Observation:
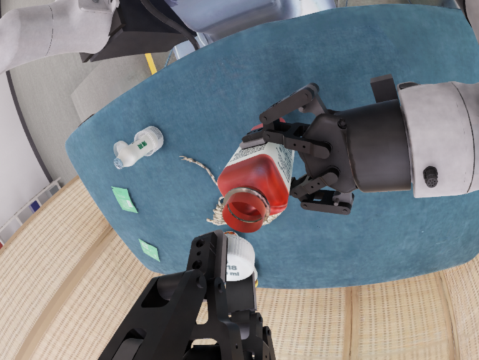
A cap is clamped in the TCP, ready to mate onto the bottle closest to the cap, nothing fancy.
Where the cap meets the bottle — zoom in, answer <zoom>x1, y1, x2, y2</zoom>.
<zoom>160, 150, 300, 290</zoom>
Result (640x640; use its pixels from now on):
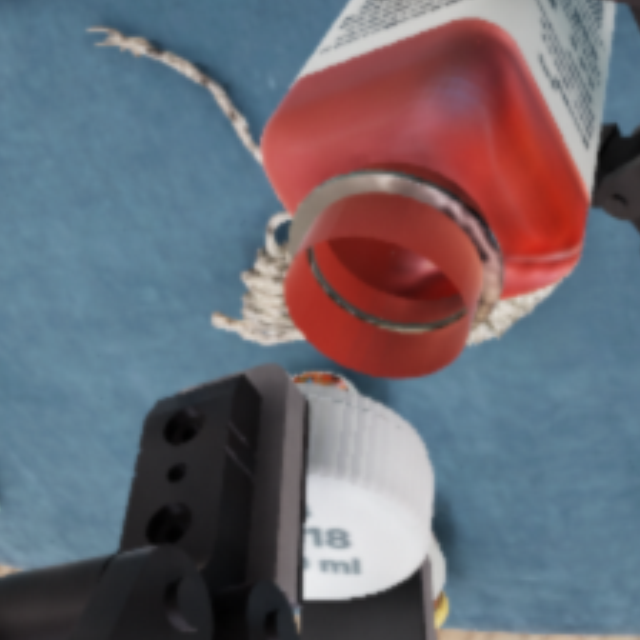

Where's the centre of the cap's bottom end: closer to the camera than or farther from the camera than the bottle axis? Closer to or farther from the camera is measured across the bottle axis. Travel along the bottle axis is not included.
farther

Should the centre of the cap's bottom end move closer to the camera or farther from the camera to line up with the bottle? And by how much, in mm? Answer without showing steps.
closer, 7.0 mm

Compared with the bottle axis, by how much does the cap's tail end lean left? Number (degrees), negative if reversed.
-11.1

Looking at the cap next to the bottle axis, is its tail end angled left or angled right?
right
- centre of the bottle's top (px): (393, 266)
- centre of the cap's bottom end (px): (310, 456)
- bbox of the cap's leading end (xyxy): [194, 380, 427, 518]
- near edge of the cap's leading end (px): (338, 385)
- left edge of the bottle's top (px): (289, 224)
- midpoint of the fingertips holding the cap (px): (304, 506)
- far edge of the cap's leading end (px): (287, 513)
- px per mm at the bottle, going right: 5.2
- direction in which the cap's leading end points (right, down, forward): [0.08, -0.57, 0.82]
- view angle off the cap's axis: 54.5°
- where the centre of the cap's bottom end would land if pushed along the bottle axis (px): (379, 288)
